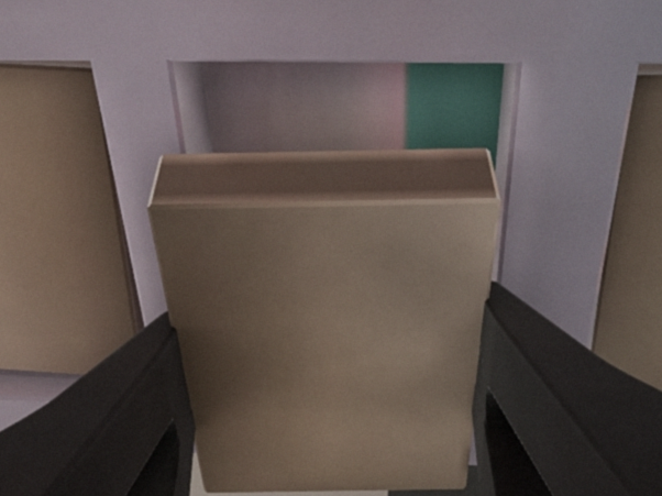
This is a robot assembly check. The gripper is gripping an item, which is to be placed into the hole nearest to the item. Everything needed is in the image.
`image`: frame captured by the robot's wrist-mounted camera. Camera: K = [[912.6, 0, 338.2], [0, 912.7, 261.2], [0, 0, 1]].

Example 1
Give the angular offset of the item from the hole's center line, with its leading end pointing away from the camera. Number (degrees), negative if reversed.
-4
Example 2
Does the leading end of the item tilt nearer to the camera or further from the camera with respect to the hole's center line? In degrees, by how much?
4° nearer
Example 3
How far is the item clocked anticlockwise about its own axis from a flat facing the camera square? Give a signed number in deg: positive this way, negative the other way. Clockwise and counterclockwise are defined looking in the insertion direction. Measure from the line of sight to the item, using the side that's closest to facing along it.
2
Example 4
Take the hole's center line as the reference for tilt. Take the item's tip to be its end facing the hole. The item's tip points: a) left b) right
a
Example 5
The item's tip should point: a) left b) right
b
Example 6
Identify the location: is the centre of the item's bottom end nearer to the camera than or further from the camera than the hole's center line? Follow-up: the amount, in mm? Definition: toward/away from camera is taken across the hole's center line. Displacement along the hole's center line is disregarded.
5.5 mm further
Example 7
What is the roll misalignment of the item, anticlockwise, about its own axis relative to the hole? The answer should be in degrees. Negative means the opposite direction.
-1
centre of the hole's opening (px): [347, 260]
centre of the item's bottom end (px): [330, 313]
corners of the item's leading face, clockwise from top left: [159, 152], [489, 145], [458, 434], [211, 438]
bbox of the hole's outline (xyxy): [168, 60, 519, 414]
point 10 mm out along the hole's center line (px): [342, 308]
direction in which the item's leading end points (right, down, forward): [0.00, -0.66, 0.75]
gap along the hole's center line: 4.8 mm
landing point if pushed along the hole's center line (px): [333, 290]
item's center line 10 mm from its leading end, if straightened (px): [323, 365]
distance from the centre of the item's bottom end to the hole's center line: 5.6 mm
